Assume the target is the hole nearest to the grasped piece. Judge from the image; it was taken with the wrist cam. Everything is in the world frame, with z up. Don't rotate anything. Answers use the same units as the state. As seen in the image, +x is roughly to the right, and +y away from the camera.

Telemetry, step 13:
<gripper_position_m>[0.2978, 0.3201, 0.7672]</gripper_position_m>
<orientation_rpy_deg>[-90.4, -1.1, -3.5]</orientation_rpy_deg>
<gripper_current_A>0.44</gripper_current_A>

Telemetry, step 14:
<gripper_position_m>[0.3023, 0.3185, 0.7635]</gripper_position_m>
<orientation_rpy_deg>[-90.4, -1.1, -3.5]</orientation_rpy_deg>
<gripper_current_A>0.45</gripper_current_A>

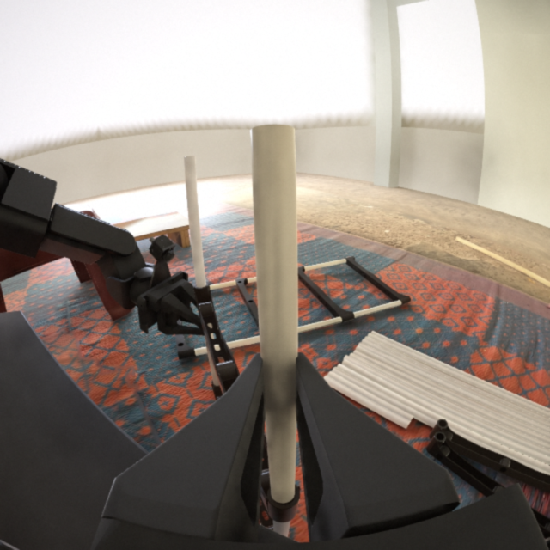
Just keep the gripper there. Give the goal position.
[0.3023, 0.3185, 0.7635]
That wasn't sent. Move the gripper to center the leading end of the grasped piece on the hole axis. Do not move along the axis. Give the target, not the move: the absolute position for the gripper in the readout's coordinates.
[0.3027, 0.3184, 0.7635]
